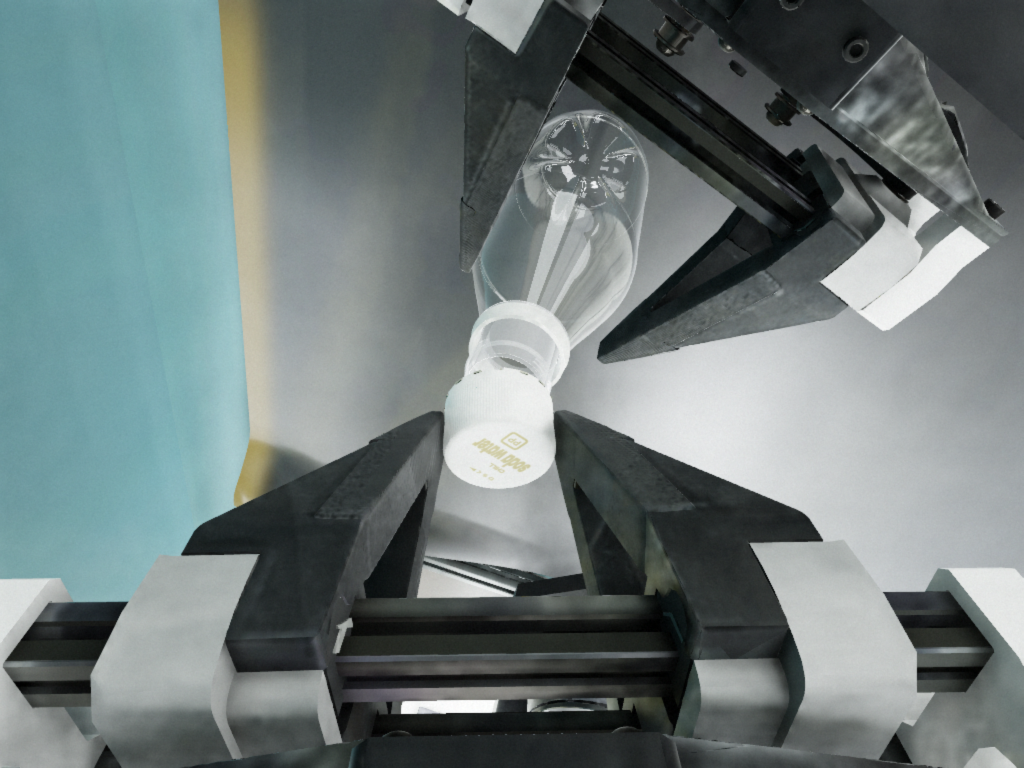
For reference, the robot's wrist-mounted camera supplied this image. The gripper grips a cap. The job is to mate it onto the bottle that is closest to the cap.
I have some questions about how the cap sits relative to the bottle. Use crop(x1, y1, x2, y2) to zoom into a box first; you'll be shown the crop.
crop(390, 300, 570, 480)
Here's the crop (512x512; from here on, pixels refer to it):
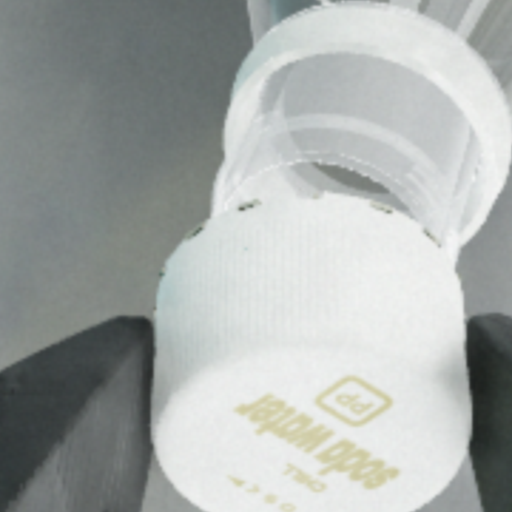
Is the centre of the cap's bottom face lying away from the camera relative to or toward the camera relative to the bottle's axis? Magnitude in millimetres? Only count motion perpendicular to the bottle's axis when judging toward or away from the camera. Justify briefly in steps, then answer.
Leading end at (309, 302), bottle at (325, 250)
Gap along the axis ≈ 6.3 mm
Pushed straight on, it lands at (324, 263)
Its miss has a component of 12.3 px away from the camera
Scale that way ≈ 7.44 px/mm
Offset = 12.3 / 7.44 = 1.7 mm
Final answer: away, 1.7 mm
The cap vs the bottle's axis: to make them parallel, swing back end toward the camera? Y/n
yes
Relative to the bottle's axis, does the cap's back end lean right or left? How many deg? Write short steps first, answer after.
Leading end at (309, 302)
10 mm back along its center line: (311, 378)
If it were straight, that would be at (285, 368)
The difference has a component of 27.6 px right
At about 10.51 px/mm, that's 27.6 / 10.51 = 2.6 mm
Its back end leans asin(2.6 / 10) = 15° that way, so its leading end points left
Final answer: right, 15°
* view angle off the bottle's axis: 40°
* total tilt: 15°
